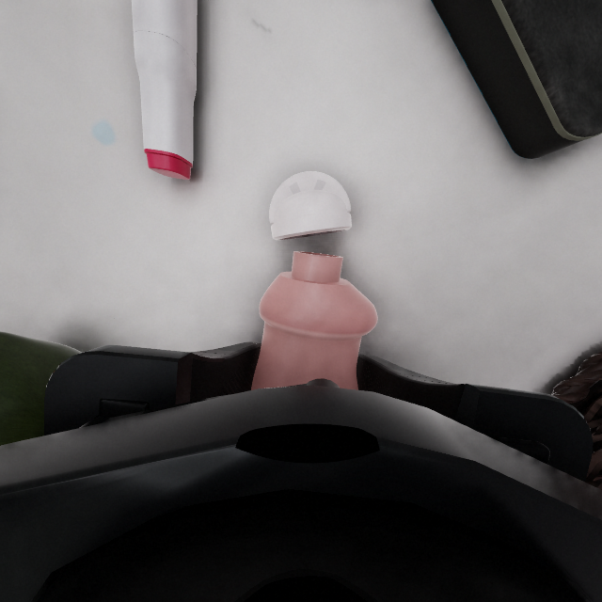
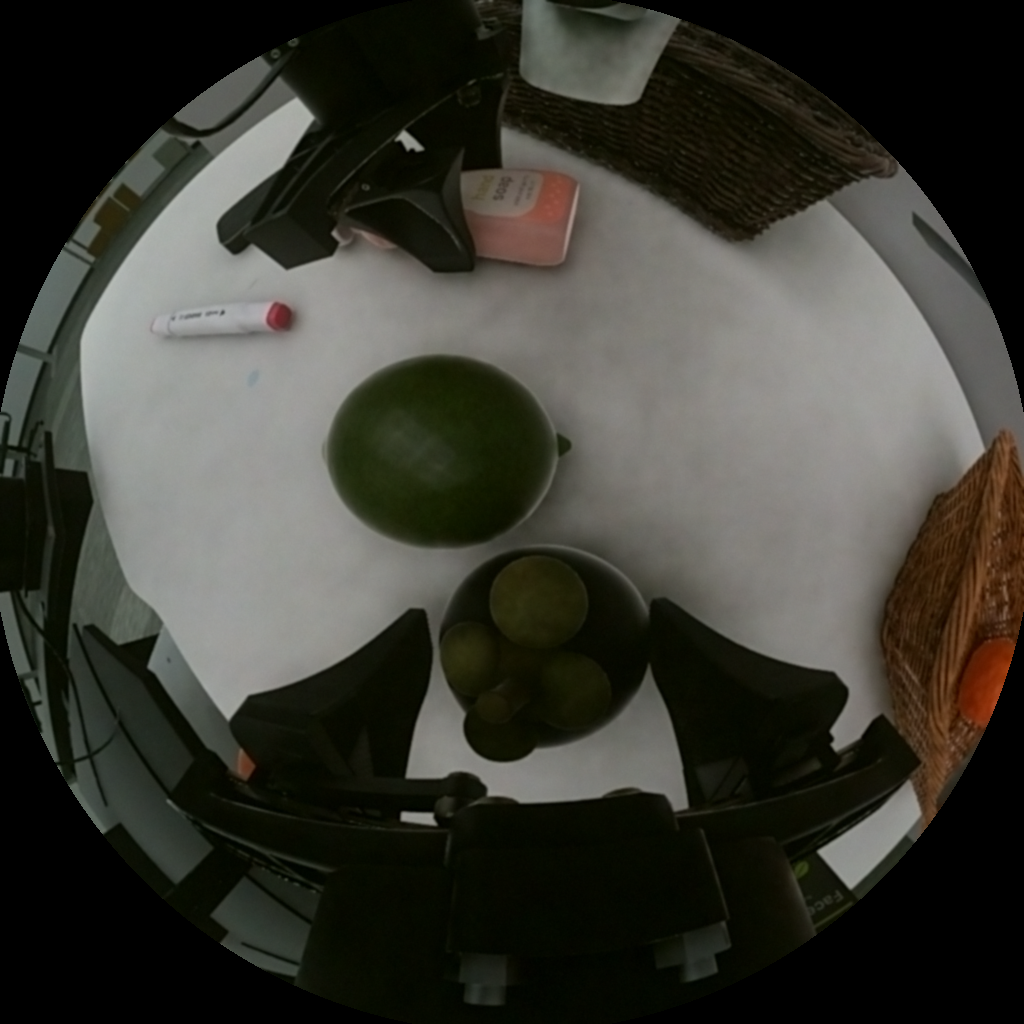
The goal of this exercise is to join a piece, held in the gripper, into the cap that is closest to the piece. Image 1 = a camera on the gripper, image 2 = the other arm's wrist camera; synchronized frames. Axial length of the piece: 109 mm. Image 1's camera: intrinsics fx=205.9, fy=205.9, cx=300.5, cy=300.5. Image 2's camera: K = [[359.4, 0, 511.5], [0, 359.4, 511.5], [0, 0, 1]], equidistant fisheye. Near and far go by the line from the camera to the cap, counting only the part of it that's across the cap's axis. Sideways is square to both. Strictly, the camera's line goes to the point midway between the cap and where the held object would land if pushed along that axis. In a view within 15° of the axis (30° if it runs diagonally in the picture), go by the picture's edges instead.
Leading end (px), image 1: [318, 254]
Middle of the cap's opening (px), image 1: [311, 235]
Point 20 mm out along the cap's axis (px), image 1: [317, 288]
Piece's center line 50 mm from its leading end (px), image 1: [303, 368]
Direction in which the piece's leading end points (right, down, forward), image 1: [0.11, -0.96, -0.27]
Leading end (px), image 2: [357, 216]
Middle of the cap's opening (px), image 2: [344, 219]
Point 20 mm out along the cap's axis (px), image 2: [378, 210]
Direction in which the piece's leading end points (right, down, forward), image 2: [-0.97, -0.22, 0.05]
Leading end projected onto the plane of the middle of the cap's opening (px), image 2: [345, 219]
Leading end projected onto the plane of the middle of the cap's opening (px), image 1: [316, 234]
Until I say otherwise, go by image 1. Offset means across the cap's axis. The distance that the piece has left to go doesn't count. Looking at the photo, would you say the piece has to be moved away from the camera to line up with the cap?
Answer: No
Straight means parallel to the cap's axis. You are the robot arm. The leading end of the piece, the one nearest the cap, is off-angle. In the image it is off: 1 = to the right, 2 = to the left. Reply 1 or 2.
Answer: 1
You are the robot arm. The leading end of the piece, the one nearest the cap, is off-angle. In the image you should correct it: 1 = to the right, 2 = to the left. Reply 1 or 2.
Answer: 2
